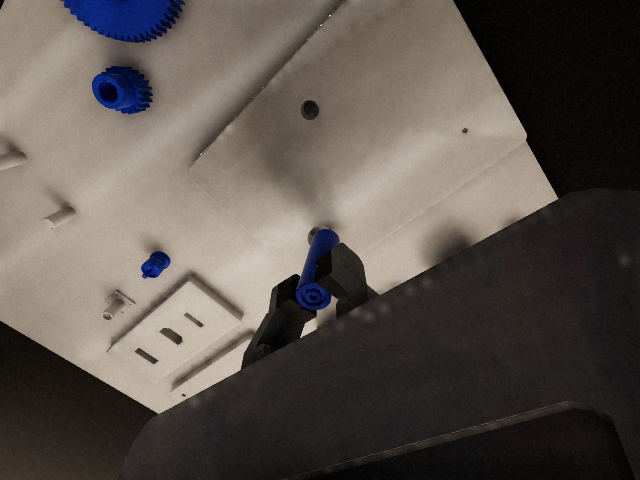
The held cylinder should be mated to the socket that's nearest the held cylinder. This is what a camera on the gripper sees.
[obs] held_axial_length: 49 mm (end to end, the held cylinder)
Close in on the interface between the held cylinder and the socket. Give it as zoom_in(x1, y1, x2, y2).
zoom_in(260, 180, 370, 290)
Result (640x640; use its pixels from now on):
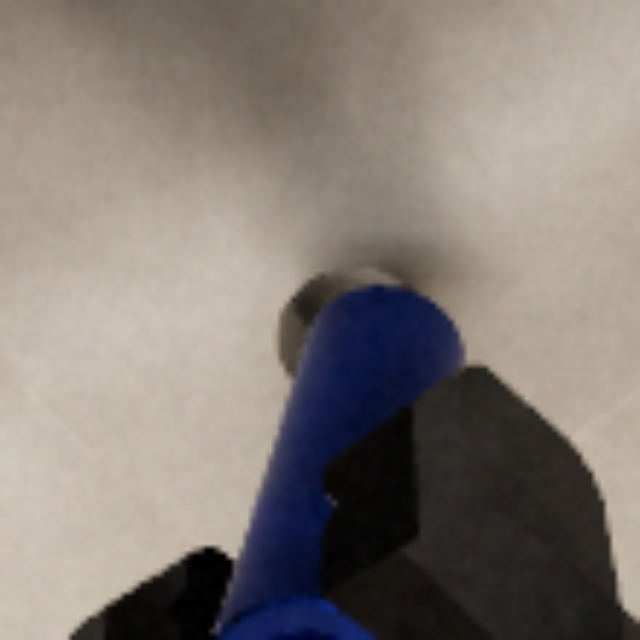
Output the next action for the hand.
Swing the held cylinder's tail end 5° to the right and 3° nearer to the camera, pivoting on its leading end. Move the held cylinder 3.1 mm to the left and 3.4 mm further from the camera. Then push it straight in.
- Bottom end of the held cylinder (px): (385, 353)
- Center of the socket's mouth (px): (356, 341)
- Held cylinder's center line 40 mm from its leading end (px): (326, 606)
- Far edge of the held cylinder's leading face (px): (380, 420)
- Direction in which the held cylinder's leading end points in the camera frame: [0.14, -0.51, 0.85]
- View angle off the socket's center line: 28°
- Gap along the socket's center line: 8.5 mm
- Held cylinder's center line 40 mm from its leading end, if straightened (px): (369, 591)
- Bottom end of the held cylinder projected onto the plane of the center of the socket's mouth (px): (388, 315)
